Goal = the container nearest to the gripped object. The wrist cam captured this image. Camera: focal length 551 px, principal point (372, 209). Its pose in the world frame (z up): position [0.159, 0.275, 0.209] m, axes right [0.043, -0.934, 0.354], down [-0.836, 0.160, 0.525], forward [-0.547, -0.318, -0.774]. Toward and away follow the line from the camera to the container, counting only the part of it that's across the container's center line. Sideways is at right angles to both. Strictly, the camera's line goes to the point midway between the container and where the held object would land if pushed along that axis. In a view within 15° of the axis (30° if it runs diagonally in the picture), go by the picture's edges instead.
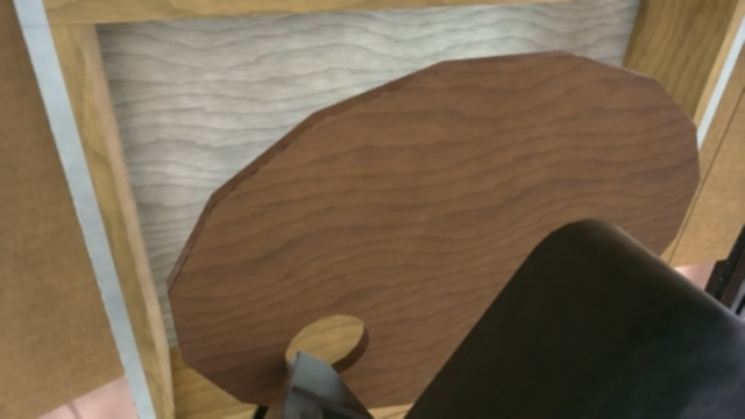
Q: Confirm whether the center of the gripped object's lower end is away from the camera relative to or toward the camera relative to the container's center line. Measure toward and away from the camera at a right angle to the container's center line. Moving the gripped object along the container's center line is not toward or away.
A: toward

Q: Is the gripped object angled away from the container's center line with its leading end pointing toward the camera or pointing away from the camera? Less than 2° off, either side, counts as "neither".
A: neither

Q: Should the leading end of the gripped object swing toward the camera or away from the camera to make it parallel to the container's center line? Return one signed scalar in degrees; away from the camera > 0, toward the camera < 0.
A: +1

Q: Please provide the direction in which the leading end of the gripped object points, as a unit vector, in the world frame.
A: [0.00, 0.02, -1.00]

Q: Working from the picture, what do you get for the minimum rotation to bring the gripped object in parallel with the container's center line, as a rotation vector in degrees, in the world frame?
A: [-1, 0, 0]

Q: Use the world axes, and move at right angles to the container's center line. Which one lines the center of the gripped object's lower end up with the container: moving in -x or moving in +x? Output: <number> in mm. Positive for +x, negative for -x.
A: -4.0

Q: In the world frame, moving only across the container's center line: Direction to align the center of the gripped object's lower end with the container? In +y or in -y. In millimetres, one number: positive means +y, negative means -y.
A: -4.7

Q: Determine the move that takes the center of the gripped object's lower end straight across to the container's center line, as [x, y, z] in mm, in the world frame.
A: [-4.0, -4.7, 0.0]
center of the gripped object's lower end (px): (469, 250)
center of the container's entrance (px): (448, 219)
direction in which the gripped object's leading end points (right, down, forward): [-0.38, -0.52, 0.77]
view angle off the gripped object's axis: 49°
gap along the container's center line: 20.8 mm
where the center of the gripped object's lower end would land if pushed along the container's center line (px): (437, 211)
